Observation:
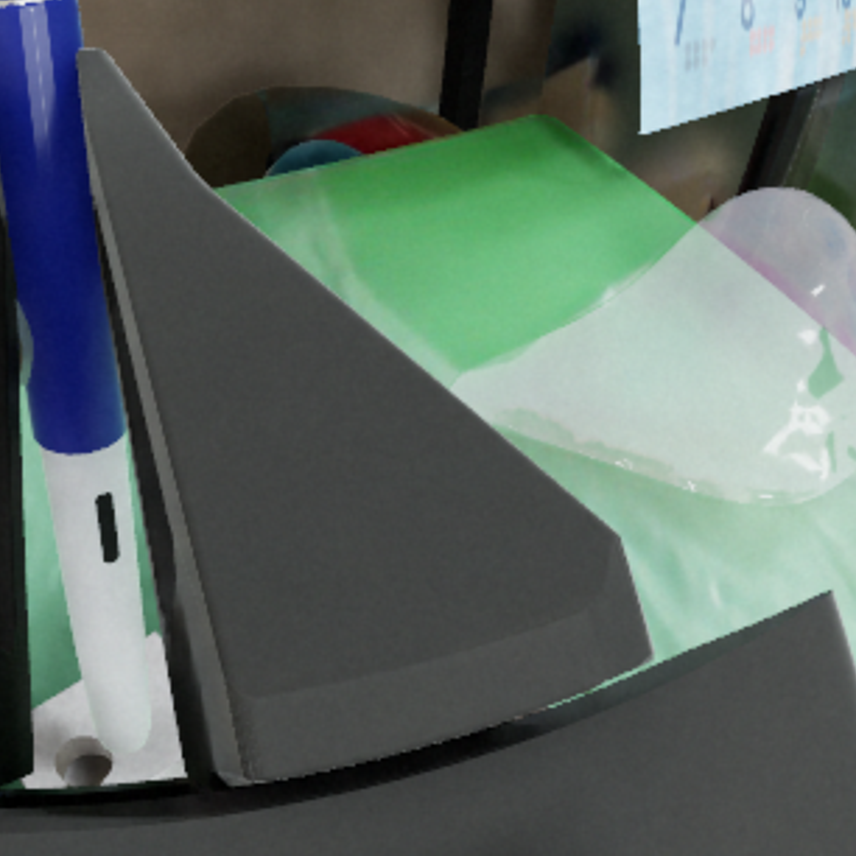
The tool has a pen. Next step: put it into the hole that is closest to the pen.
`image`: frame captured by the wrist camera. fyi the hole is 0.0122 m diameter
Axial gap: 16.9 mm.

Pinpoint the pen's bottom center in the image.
[124, 738]
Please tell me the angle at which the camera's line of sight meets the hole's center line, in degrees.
15.8°
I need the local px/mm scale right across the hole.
4.8
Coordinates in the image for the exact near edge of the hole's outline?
[92, 785]
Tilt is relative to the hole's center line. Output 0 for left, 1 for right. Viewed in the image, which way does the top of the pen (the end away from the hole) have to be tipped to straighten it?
0
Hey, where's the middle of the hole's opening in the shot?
[83, 761]
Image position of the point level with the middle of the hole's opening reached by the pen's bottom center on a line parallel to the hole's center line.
[129, 758]
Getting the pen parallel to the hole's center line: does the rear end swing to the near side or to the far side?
Near side
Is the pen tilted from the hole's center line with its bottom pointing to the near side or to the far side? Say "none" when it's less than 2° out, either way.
Near side
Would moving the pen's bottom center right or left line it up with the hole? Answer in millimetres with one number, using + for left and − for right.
9.2
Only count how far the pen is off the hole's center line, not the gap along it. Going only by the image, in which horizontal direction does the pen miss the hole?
Rightward
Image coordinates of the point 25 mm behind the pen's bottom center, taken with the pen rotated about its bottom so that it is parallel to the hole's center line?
[113, 701]
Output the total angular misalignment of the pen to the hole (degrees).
16.2°
